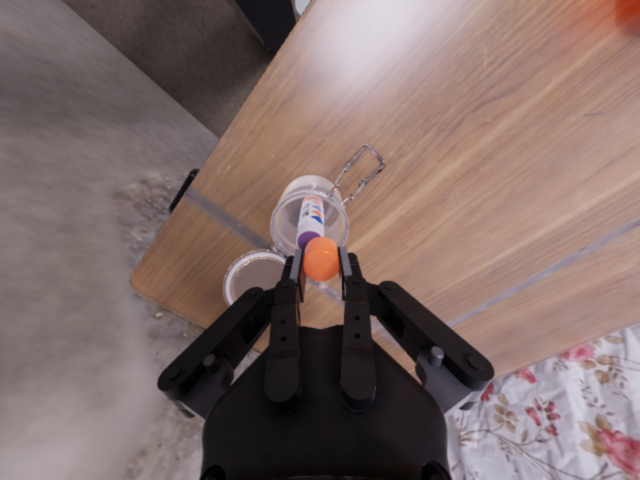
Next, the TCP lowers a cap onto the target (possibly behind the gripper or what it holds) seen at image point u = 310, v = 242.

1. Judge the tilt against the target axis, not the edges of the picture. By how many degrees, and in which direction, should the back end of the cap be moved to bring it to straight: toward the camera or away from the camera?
6°, away from the camera
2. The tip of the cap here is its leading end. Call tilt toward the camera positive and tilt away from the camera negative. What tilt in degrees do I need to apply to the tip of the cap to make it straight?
+6°
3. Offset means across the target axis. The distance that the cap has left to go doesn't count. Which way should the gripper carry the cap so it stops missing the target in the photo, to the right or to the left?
It should carry it to the left.
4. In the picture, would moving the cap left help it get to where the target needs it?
Yes
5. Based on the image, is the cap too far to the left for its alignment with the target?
No
